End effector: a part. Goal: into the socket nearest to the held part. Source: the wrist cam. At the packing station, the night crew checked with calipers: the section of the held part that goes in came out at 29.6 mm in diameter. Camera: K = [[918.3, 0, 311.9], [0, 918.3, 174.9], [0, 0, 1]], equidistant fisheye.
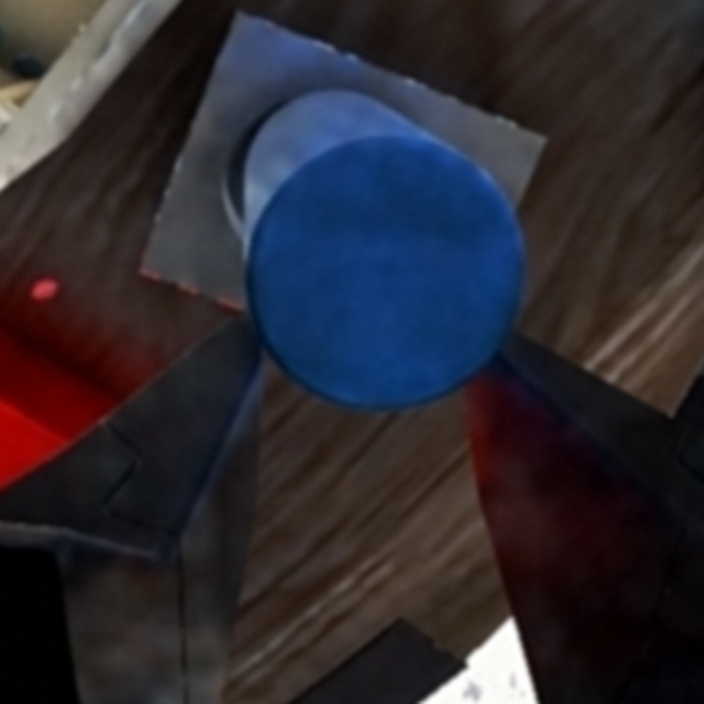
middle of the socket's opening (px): [314, 187]
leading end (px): [333, 178]
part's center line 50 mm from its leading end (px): [377, 254]
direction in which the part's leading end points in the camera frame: [-0.07, -0.16, 0.98]
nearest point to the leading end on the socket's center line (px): [315, 190]
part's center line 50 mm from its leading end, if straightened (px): [379, 258]
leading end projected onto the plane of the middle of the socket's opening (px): [332, 176]
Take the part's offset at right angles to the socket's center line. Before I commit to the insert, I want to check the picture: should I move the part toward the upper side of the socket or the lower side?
Move it toward the lower side in the picture.
